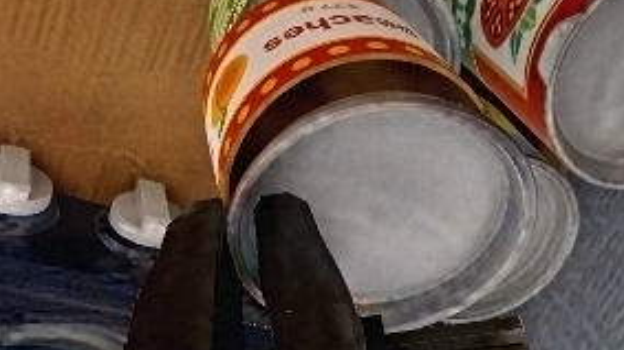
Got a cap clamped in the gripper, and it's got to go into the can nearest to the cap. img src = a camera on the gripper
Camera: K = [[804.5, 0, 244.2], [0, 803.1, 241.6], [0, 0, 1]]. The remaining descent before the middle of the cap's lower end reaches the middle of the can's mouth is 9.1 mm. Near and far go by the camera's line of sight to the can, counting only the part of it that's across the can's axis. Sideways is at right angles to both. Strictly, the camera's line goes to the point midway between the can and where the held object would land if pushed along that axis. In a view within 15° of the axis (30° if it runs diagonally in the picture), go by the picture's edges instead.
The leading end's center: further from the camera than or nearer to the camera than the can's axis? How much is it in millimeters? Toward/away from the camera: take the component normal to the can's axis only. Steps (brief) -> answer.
Leading end at (374, 206), can at (361, 186)
Gap along the axis ≈ 9.1 mm
Pushed straight in, it lands at (364, 187)
Its miss has a component of 1.4 px further from the camera
Scale that way ≈ 3.58 px/mm
Offset = 1.4 / 3.58 = 0.4 mm
So: Further, 0.4 mm
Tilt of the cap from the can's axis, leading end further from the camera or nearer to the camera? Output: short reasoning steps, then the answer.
Leading end at (374, 206)
10 mm back along its center line: (382, 236)
If it were straight, that would be at (387, 230)
The difference has a component of 3.0 px further from the camera
At about 3.74 px/mm, that's 3.0 / 3.74 = 0.8 mm
Its rear end leans asin(0.8 / 10) = 5° that way, so its leading end points nearer to the camera
So: Nearer
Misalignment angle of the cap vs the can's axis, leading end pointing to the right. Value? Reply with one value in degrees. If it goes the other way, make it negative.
9
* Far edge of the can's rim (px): (411, 278)
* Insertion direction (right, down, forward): [-0.14, -0.54, 0.83]
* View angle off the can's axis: 33°
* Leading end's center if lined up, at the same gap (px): (372, 206)
